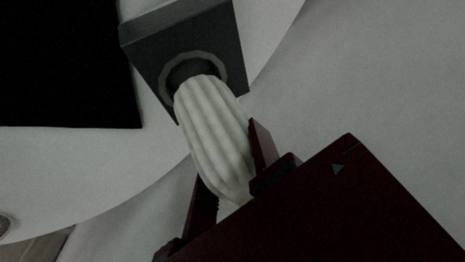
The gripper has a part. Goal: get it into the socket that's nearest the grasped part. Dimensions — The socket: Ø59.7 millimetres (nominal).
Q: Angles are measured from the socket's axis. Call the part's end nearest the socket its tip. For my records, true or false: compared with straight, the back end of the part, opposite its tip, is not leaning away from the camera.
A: False
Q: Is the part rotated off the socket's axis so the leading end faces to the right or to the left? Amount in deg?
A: Left, 2°
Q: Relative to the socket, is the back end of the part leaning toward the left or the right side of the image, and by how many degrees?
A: Toward the right side, 2 degrees
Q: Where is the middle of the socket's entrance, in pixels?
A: (194, 84)
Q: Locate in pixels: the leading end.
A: (197, 92)
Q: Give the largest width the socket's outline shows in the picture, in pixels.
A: 57 px
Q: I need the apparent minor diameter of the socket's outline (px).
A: 48 px
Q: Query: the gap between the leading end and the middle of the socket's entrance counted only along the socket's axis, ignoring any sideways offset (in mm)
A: 6.9 mm
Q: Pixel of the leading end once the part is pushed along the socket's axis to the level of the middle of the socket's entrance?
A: (195, 88)
